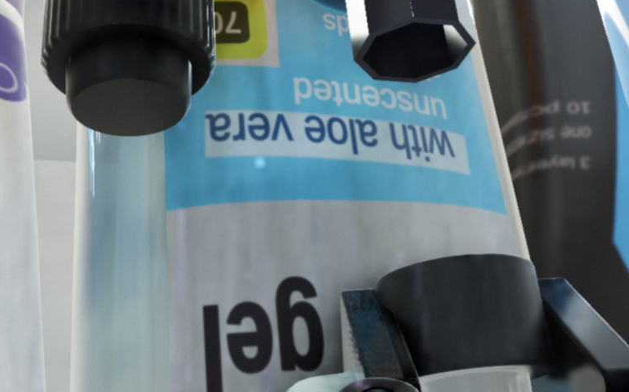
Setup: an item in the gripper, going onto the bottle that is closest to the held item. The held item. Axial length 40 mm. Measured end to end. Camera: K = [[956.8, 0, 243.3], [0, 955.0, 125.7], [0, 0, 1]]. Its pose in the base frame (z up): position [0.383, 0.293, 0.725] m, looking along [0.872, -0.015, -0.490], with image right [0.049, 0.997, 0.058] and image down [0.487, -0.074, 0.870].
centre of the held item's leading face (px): (453, 274)
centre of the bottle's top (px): (414, 51)
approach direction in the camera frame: [-0.06, -0.87, 0.49]
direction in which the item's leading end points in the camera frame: [-0.08, -0.91, 0.40]
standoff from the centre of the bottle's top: 36 mm
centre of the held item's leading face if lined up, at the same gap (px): (448, 246)
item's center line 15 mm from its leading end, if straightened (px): (468, 364)
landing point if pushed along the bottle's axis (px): (420, 89)
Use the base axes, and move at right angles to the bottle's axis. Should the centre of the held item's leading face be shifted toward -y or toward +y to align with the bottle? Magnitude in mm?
-y, 2 mm
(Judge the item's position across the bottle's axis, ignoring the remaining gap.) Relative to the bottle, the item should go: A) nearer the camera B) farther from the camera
A
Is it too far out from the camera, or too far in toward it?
Too far out from the camera, 13 mm.
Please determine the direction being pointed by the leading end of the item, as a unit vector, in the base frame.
[-0.10, -0.02, -1.00]
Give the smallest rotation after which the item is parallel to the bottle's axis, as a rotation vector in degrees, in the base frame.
[1, -5, 0]
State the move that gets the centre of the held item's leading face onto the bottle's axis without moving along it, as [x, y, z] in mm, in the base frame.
[-12.9, -2.5, 0.0]
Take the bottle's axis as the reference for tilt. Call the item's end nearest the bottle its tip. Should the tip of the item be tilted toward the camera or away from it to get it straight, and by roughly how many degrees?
Away from the camera, 6°
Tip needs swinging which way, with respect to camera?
Away from the camera.
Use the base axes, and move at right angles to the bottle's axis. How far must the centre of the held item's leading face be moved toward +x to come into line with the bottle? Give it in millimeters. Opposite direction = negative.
-13
